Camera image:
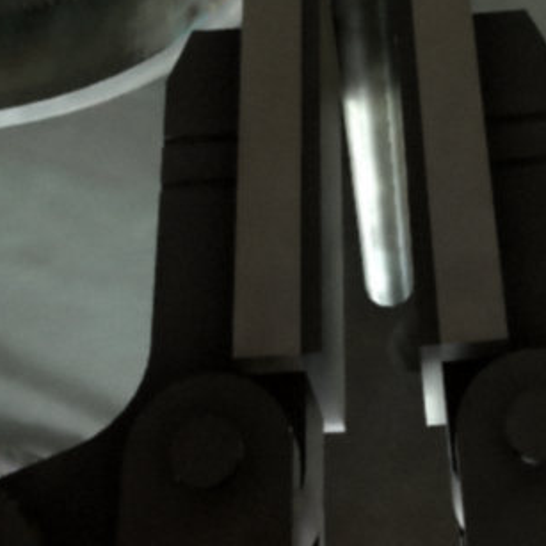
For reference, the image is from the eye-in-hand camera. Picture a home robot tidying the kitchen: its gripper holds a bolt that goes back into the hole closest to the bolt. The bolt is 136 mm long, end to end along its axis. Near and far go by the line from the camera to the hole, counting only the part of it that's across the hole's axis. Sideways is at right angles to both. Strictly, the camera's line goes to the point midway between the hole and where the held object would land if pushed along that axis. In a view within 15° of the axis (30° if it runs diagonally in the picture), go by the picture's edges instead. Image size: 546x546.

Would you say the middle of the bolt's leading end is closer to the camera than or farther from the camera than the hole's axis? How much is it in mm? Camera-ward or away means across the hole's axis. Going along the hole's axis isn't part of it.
1.5 mm closer

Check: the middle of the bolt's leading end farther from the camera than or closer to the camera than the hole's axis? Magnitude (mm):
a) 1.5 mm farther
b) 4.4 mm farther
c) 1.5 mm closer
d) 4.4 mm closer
c

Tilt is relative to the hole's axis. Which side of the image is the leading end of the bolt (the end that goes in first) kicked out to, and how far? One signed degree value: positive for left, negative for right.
9°
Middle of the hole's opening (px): (418,342)
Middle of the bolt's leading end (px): (389,285)
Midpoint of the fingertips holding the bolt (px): (364,72)
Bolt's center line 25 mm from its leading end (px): (377,171)
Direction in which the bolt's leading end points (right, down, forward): [0.01, 0.64, 0.77]
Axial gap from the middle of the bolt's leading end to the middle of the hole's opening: 19.8 mm
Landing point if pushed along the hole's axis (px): (420,353)
